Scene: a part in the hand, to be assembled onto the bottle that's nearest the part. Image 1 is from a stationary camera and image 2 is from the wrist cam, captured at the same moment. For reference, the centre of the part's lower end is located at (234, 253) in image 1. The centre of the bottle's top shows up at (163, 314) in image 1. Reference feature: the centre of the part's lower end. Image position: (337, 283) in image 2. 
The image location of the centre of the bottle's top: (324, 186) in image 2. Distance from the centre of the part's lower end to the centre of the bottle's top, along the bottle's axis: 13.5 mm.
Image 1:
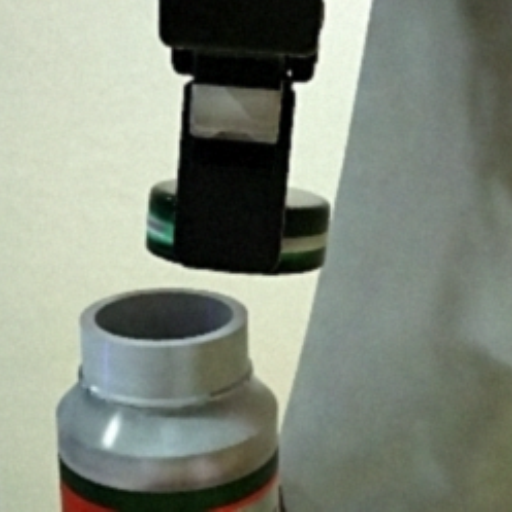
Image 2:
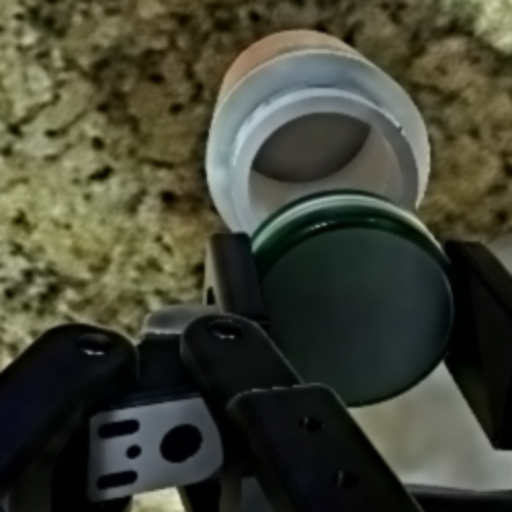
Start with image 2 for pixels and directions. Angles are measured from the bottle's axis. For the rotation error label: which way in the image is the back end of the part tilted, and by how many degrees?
Right, 2.7°
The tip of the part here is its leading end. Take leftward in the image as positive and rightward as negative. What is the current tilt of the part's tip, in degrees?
2.7°
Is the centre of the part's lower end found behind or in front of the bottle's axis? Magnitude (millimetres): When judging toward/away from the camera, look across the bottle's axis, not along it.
Behind, 15.8 mm
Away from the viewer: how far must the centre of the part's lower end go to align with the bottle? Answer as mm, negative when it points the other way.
-15.8
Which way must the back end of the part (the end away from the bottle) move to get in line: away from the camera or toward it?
Toward it
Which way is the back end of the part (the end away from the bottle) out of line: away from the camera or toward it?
Away from the camera
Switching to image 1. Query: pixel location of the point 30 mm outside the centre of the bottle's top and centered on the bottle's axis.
(159, 184)
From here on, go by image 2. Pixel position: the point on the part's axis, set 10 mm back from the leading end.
(346, 308)
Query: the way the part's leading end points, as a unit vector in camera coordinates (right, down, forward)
[0.04, -0.33, 0.94]
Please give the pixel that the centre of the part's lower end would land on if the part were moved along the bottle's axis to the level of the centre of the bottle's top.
(330, 261)
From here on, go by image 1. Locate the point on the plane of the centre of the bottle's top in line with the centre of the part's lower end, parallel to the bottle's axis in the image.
(235, 311)
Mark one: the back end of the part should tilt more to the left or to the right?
left
